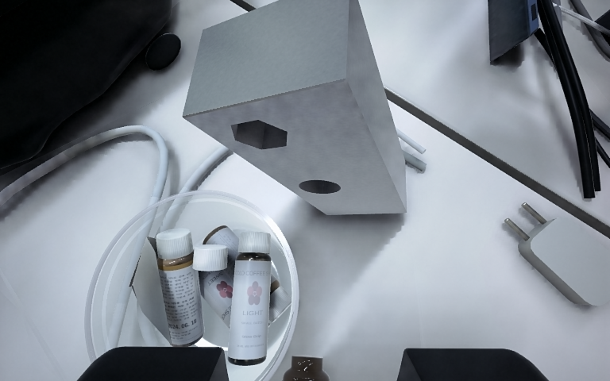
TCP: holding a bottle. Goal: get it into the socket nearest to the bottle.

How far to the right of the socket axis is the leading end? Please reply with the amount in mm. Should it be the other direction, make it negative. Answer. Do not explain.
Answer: -0.6

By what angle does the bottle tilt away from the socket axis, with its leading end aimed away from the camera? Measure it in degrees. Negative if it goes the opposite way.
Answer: +5

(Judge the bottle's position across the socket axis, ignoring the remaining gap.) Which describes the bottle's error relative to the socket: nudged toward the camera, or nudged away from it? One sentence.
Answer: It's nudged away from the camera.

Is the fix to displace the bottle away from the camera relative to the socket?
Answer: No

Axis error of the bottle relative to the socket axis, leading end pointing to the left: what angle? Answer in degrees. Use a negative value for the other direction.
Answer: +1
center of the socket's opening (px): (319, 187)
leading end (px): (307, 356)
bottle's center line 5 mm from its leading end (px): (306, 368)
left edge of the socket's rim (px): (298, 185)
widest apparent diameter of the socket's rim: 42 px
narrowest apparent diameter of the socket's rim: 13 px
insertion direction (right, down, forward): [0.08, -0.95, 0.31]
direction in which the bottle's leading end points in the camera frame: [0.06, -0.92, 0.39]
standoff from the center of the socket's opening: 89.9 mm
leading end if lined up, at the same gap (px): (308, 360)
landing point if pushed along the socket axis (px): (318, 190)
